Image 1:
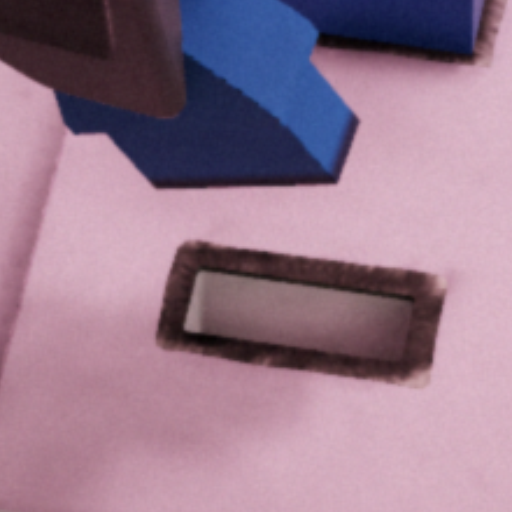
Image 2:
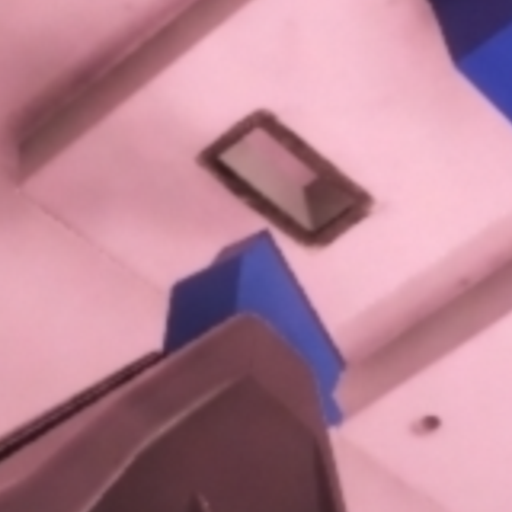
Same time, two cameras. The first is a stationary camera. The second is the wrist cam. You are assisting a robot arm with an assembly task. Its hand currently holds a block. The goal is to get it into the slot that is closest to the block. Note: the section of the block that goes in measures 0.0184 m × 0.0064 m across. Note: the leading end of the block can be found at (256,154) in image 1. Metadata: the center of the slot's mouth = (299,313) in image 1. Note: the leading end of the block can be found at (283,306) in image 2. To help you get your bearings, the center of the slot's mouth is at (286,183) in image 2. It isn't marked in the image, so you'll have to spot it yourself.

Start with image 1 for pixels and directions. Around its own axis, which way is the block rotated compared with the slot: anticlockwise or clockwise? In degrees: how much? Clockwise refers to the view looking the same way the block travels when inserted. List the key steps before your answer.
Across its leading end, its midline runs from (245,187) to (268,122)
Matched to the slot, that would run from (250,186) to (263,123)
So it's rolled about 9° clockwise
So: 9 deg clockwise
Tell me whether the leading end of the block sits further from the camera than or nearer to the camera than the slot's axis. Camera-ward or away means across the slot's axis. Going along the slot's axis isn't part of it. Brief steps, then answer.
Image 1: leading end at (256,154), slot at (299,313)
Image 2: leading end at (283,306), slot at (286,183)
Let g be the gap along the axis, d the offset away from image 1's camera, and s the offset to the right in image 1
s ≈ -3.3 mm
In image 1 it looks 13.2 mm out along the axis: 0.6 g + 0.8 d = 13.2
In image 2 it looks 13.8 mm out along the axis: 0.65 g - 0.53 d + 0.54 s = 13.8
Solving: g = 23.2 mm, d = -0.9 mm
So: nearer
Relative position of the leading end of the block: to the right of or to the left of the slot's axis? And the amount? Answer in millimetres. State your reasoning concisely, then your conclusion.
Leading end at (256,154), slot at (299,313)
Gap along the axis ≈ 23.2 mm
Pushed straight in, it lands at (260,321)
Its miss has a component of 38.7 px to the left
Scale that way ≈ 11.56 px/mm
Offset = 38.7 / 11.56 = 3.3 mm
So: 3.3 mm left
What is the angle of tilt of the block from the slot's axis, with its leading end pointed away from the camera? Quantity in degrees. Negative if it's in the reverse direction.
-2
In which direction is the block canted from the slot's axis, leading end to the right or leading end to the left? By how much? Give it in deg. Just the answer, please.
28 deg right
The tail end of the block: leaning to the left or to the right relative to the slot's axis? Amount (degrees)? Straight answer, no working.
28 deg left
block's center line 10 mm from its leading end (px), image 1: (197,86)
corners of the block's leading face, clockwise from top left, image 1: (178,125), (360,119), (337,184), (154,189)
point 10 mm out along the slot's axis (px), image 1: (298,243)
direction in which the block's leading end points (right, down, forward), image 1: [0.49, 0.52, 0.70]
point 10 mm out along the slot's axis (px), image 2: (296,235)
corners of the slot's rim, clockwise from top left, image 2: (214,158), (258,125), (356,207), (313,237)
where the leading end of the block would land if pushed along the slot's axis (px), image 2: (262,176)
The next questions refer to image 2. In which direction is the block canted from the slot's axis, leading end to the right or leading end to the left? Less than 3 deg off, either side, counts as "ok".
right
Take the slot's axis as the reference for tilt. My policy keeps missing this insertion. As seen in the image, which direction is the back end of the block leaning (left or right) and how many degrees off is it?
Left, 18 degrees
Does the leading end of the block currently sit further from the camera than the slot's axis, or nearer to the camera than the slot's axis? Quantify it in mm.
1.8 mm nearer
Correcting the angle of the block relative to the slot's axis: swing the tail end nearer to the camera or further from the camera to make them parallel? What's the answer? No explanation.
further
